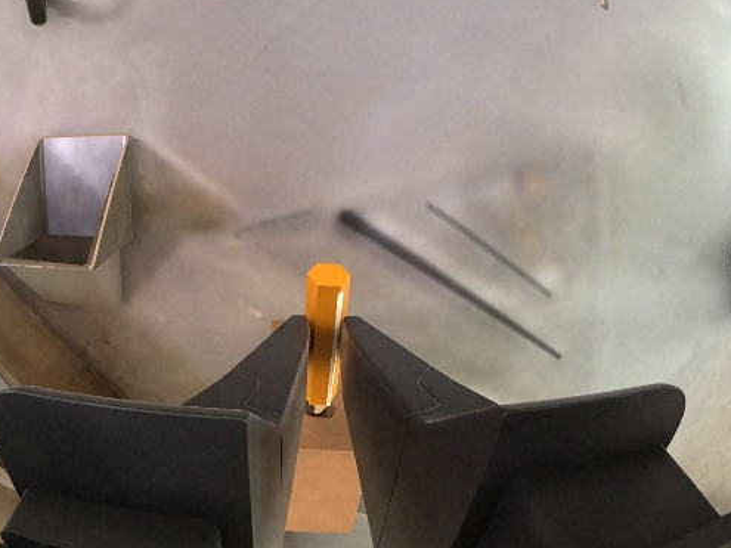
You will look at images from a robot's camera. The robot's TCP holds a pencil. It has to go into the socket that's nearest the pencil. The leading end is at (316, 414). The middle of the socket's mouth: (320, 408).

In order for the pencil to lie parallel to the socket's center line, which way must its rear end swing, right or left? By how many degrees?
Right, 1 deg
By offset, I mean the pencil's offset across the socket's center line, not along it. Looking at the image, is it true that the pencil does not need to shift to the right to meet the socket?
No
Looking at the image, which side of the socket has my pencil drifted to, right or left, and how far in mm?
Left, 0.8 mm
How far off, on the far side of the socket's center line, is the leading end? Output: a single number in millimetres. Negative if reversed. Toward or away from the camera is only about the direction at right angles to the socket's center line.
-12.0
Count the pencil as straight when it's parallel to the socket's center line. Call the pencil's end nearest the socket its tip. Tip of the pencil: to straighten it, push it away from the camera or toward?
Toward
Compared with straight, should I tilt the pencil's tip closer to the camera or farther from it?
Closer to the camera.
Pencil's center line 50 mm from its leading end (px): (328, 281)
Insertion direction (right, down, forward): [-0.07, 0.96, 0.27]
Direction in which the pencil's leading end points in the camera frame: [-0.02, 0.85, 0.52]
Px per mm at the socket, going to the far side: 1.8
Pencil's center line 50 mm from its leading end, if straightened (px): (334, 256)
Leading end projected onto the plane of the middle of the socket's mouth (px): (314, 431)
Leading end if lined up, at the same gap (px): (322, 392)
